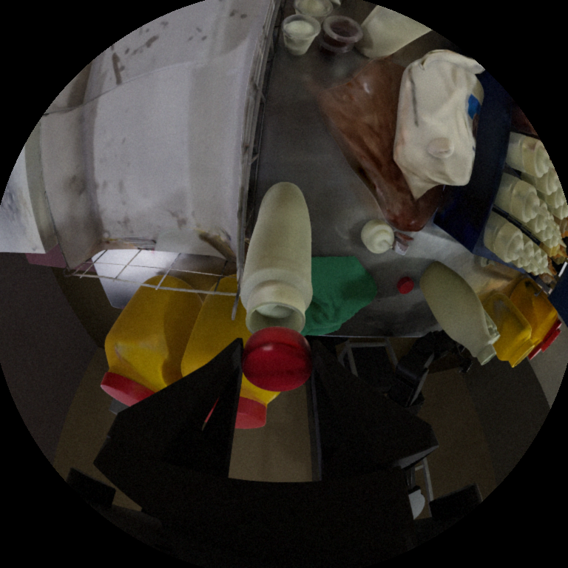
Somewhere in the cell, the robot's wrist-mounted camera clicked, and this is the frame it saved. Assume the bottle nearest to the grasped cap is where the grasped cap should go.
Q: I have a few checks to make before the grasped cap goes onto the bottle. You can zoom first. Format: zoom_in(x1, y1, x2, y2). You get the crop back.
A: zoom_in(220, 290, 340, 410)
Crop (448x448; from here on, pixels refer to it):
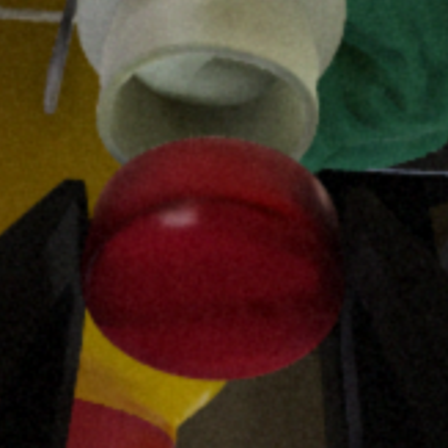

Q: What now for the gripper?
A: Tilt the grasped cap's rear end 17° away from the viewer, pivoting on its leading end. Shift the grasped cap 2 mm to the left and 16 mm toward the viewer. Then slide it straight on.

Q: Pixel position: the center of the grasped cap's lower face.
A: (214, 239)

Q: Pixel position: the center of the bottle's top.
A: (206, 127)

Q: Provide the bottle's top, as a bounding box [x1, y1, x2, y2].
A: [94, 45, 319, 193]

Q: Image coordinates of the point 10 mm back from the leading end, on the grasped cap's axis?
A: (212, 283)

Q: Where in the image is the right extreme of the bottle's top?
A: (319, 129)

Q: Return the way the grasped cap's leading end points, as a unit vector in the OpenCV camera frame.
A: [0.00, -0.35, 0.94]

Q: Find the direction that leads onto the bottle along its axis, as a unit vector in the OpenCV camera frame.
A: [-0.01, -0.61, 0.79]

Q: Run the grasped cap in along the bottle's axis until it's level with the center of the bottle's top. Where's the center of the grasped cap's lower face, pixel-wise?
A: (215, 192)

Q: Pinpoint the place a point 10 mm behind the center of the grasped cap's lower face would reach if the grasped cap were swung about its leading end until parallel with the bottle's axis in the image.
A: (214, 296)
